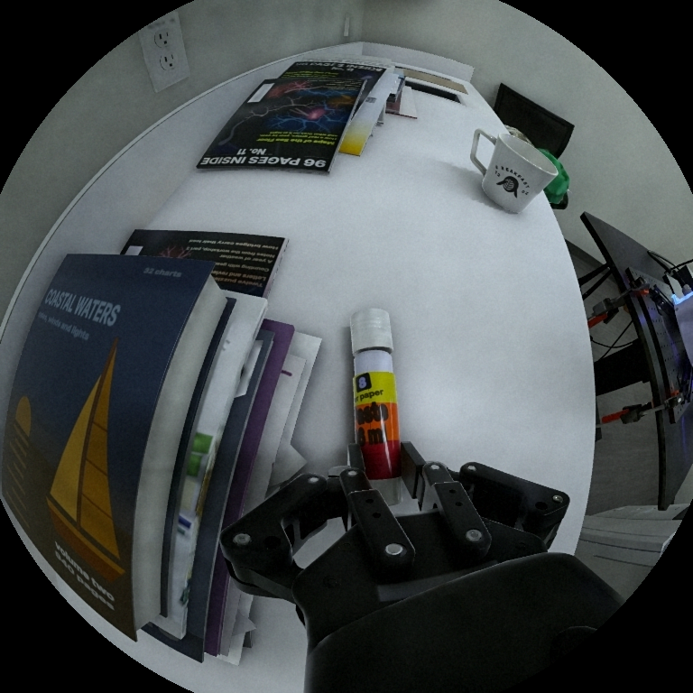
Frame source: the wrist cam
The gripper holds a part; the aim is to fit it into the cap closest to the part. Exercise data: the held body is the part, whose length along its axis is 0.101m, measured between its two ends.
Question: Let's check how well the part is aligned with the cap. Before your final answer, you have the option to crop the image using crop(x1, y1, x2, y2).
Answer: crop(260, 330, 440, 510)
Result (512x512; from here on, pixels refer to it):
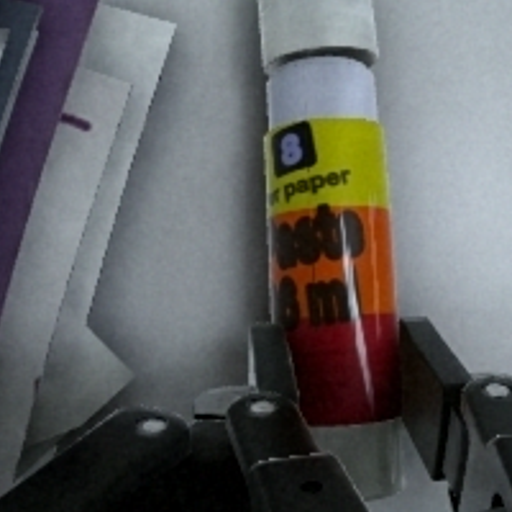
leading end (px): (320, 73)
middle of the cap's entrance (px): (321, 66)
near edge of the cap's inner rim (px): (319, 48)
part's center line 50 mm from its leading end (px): (332, 274)
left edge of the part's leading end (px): (271, 76)
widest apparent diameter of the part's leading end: 97 px
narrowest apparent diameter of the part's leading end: 34 px
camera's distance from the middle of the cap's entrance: 18.5 cm
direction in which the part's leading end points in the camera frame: [-0.03, -0.92, 0.39]
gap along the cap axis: 1.3 mm
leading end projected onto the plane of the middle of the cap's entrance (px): (319, 68)

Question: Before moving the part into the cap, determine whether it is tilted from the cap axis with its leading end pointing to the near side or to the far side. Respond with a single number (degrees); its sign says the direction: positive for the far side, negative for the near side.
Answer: 3.3

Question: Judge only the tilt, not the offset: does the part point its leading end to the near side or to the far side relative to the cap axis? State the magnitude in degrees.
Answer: far side, 3.3 degrees

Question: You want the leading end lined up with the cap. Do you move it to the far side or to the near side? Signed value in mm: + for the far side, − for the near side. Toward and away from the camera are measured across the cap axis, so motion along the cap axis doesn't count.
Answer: -1.5

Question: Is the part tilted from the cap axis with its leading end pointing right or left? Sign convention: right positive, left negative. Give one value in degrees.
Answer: 1.4
